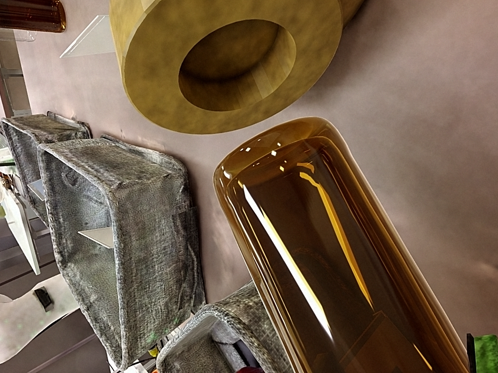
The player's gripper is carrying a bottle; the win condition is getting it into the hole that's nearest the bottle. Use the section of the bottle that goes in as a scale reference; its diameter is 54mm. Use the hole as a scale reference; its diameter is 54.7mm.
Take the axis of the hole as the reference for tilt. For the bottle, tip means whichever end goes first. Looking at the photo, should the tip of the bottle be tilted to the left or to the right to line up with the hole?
To the right.

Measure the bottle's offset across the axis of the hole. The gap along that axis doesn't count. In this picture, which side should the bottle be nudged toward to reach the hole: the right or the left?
It should be nudged toward the right.

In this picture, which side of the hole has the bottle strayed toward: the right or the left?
It has strayed toward the left.

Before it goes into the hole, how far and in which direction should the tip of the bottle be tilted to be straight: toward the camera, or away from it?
6.8° away from the camera

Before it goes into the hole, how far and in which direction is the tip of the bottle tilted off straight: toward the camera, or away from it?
6.8° toward the camera

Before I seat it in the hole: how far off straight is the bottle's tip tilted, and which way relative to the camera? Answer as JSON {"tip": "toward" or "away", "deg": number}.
{"tip": "toward", "deg": 6.8}
